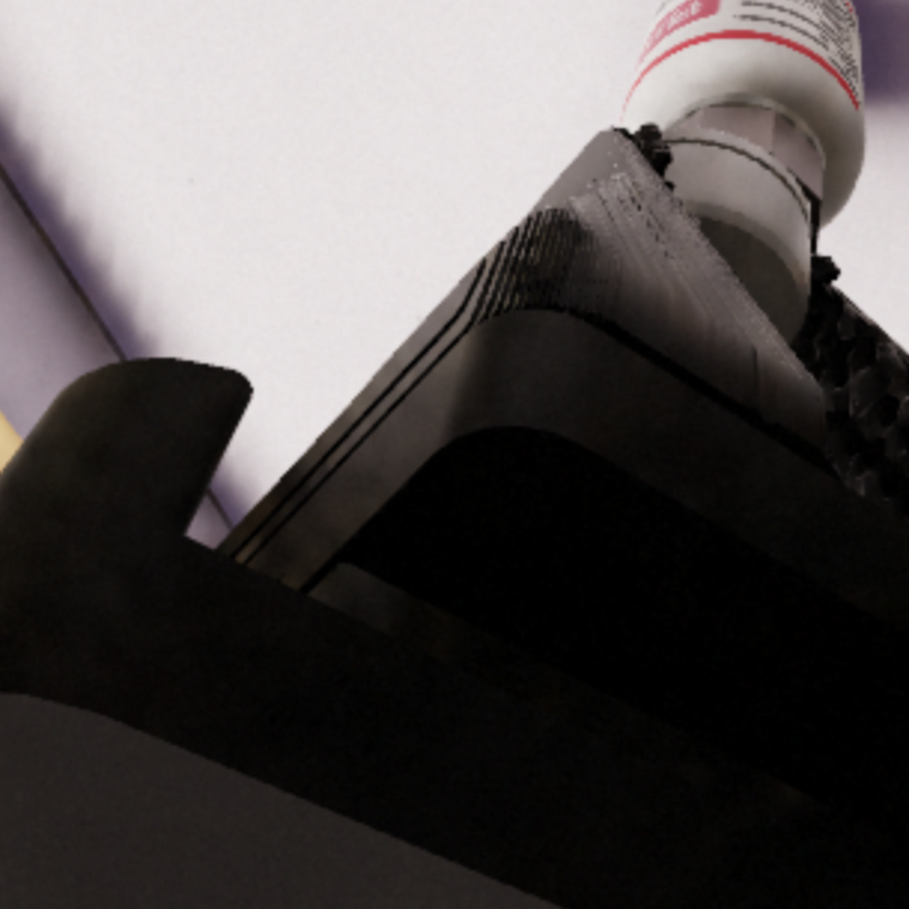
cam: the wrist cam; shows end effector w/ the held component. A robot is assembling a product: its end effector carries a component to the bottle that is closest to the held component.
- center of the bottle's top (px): (731, 224)
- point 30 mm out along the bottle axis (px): (712, 382)
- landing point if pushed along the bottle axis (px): (695, 207)

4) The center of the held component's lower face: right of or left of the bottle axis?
left

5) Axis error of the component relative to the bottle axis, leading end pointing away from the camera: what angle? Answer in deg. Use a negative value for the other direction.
-4.8

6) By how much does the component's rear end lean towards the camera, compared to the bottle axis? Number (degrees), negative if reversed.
-4.8

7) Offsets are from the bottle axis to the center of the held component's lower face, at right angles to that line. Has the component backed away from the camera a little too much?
No

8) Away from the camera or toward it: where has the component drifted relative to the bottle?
Toward it
